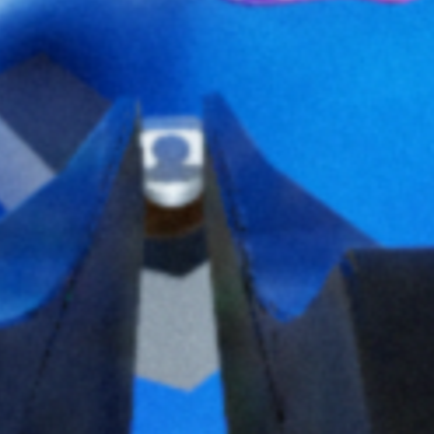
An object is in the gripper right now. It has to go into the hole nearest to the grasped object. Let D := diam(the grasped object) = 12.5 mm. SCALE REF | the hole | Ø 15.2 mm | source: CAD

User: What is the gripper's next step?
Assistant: Tilt the object's back end 4.8° towards the camera, pivoting on its leading end. Shift the object 1.7 mm left. Then push it straight in.
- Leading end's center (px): [172, 187]
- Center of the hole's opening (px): [164, 201]
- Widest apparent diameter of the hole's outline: 89 px
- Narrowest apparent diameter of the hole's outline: 64 px
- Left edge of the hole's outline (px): [119, 204]
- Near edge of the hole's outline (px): [166, 234]
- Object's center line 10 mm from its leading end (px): [170, 140]
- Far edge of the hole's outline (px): [162, 170]
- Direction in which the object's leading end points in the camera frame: [0.05, 0.83, 0.55]
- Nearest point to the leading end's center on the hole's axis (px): [163, 188]
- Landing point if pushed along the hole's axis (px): [173, 200]
